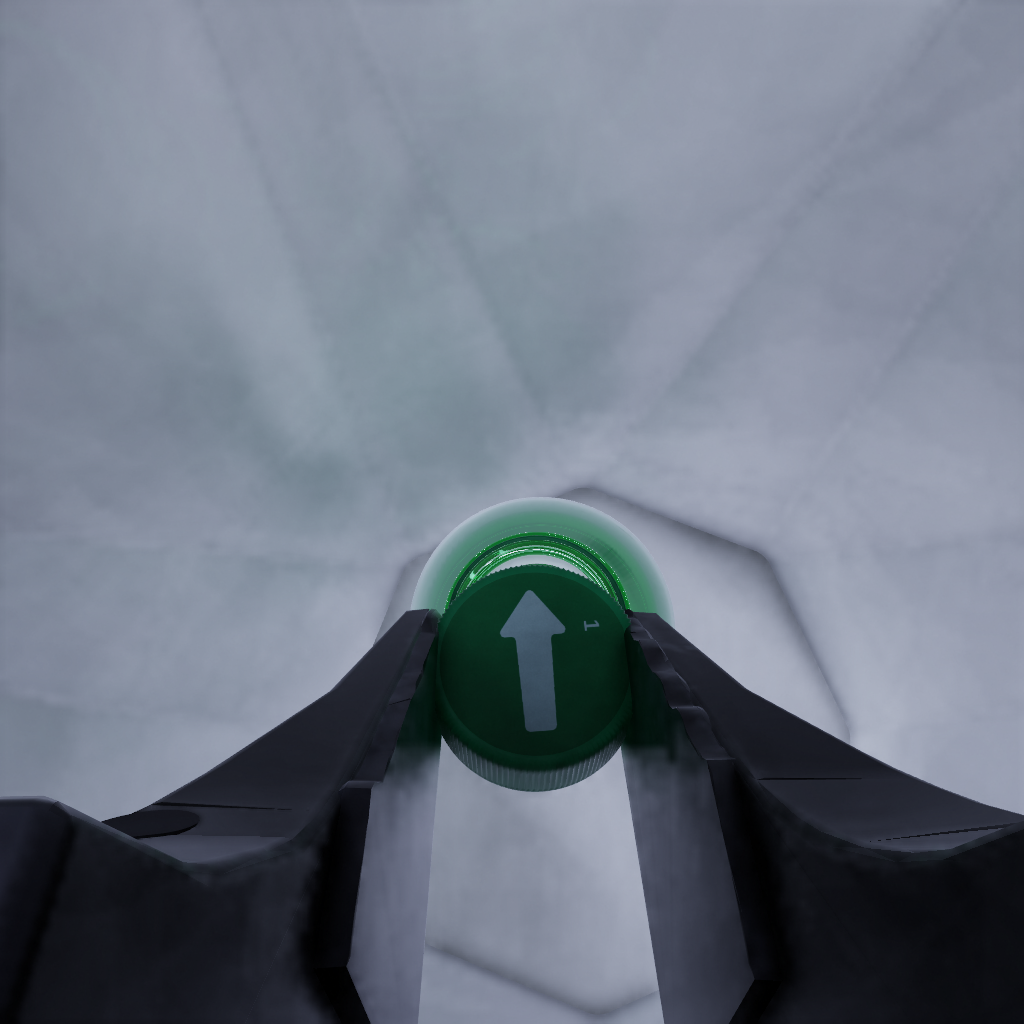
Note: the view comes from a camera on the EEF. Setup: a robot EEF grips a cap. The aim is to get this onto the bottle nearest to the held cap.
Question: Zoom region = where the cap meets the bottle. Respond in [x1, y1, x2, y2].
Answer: [250, 320, 800, 870]
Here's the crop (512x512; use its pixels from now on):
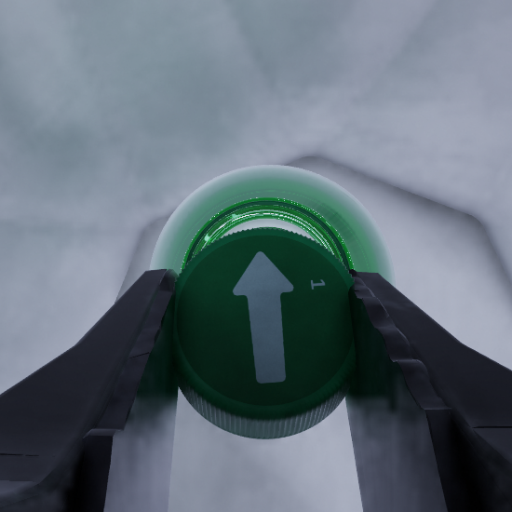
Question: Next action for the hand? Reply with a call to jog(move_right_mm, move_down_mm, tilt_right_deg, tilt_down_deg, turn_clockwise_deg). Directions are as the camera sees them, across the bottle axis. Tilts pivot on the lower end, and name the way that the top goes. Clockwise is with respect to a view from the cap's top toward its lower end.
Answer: jog(0.3, -9.5, -2, 20, 0)
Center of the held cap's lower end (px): [264, 343]
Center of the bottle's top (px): [266, 283]
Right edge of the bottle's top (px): [341, 283]
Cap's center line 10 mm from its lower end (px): [265, 322]
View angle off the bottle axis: 1 degree
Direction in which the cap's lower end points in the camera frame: [0.00, 0.47, 0.88]
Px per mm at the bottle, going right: 6.0
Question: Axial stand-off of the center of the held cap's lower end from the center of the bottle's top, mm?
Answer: Can't tell exactly from nearly end-on: probably 4 to 21 mm. A look from the side would settle it.
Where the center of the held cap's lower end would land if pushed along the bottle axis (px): [264, 340]
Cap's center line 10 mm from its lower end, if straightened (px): [263, 346]
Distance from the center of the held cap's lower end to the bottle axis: 9.6 mm
